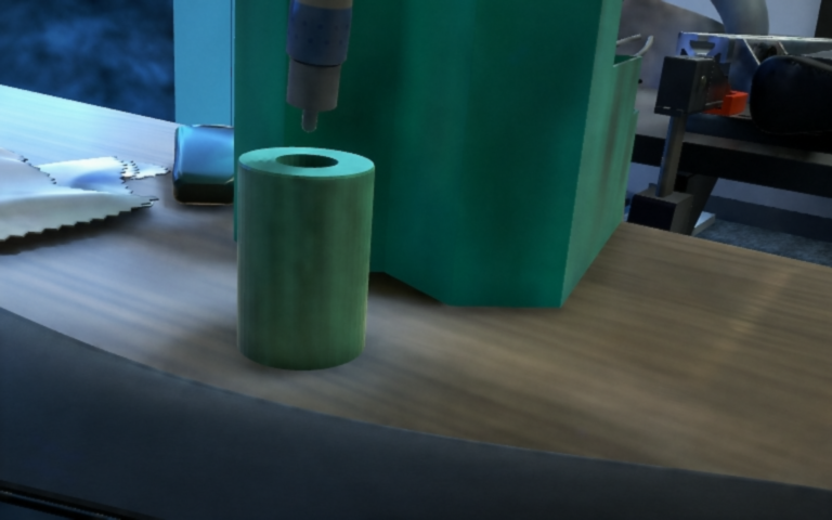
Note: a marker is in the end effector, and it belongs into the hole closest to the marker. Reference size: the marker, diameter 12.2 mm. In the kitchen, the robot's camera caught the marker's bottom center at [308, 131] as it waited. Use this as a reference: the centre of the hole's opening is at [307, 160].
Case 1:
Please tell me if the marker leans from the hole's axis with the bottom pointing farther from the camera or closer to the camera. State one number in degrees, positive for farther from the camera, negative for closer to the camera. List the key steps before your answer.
If it were straight, the marker would be seen about 80° from end-on
It's seen about 70° from end-on
Its top leans 80 - 70 = 10° closer to the camera, so its bottom points farther from the camera
Answer: 10
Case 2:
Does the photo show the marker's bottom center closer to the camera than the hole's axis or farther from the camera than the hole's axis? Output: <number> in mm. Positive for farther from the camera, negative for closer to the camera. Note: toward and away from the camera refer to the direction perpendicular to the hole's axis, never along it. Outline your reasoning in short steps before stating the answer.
Bottom at [308, 131], hole at [307, 160]
Gap along the axis ≈ 6.5 mm
Pushed straight in, it lands at [307, 162]
Its miss has a component of 1.6 px closer to the camera
Scale that way ≈ 1.0 px/mm
Offset = 1.6 / 1.0 = 1.6 mm
Answer: -1.6
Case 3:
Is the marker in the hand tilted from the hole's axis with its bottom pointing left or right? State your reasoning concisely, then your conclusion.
Bottom at [308, 131]
20 mm back along its center line: [318, 37]
If it were straight, that would be at [311, 33]
The difference has a component of 6.6 px right
At about 5.03 px/mm, that's 6.6 / 5.03 = 1.3 mm
Its top leans asin(1.3 / 20) = 4° that way, so its bottom points left
Answer: Left
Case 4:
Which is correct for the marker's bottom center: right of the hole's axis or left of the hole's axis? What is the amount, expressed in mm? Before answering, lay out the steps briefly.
Bottom at [308, 131], hole at [307, 160]
Gap along the axis ≈ 6.5 mm
Pushed straight in, it lands at [307, 162]
Its miss has a component of 0.5 px right
Scale that way ≈ 4.73 px/mm
Offset = 0.5 / 4.73 = 0.1 mm
Answer: Right, 0.1 mm
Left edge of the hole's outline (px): [275, 159]
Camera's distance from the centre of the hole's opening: 18.2 cm
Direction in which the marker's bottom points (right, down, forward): [-0.16, 0.87, 0.47]
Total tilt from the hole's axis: 11°
